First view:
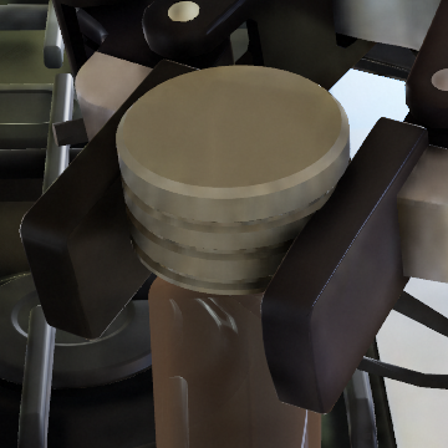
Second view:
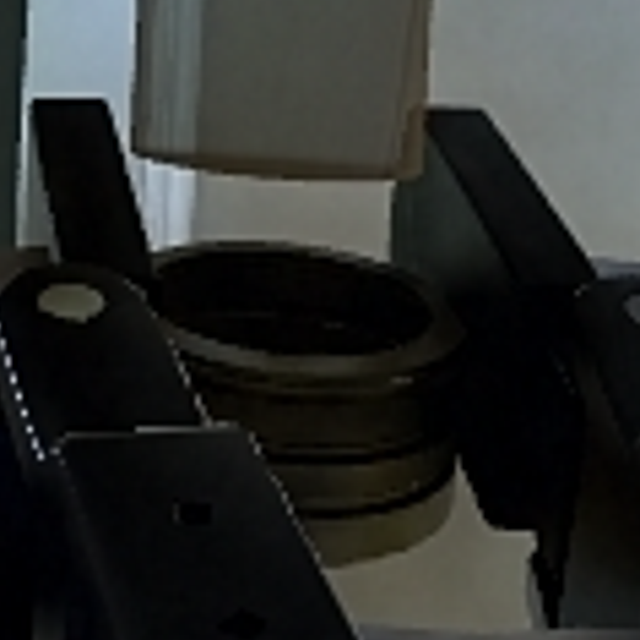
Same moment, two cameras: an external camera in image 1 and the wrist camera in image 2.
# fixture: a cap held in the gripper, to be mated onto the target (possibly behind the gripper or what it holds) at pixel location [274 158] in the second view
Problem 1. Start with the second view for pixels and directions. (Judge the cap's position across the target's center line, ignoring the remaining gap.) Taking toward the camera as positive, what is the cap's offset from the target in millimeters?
-1.5 mm
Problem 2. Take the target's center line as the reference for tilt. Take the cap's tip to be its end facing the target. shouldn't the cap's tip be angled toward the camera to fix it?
no
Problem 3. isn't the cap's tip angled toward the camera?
yes
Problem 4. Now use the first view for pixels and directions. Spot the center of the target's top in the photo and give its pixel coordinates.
(236, 294)
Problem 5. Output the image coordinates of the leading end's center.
(242, 225)
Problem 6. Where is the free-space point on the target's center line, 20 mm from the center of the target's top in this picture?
(233, 169)
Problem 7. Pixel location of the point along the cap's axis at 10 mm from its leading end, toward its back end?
(236, 166)
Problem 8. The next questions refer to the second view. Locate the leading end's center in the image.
(285, 299)
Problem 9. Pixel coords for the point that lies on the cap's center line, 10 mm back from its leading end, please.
(278, 408)
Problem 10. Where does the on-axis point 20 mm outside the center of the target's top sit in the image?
(261, 391)
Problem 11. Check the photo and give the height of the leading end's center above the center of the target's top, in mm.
12.2
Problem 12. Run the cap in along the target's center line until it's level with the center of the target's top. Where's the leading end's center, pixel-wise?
(293, 157)
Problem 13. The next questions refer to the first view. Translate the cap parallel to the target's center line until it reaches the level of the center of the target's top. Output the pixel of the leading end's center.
(243, 301)
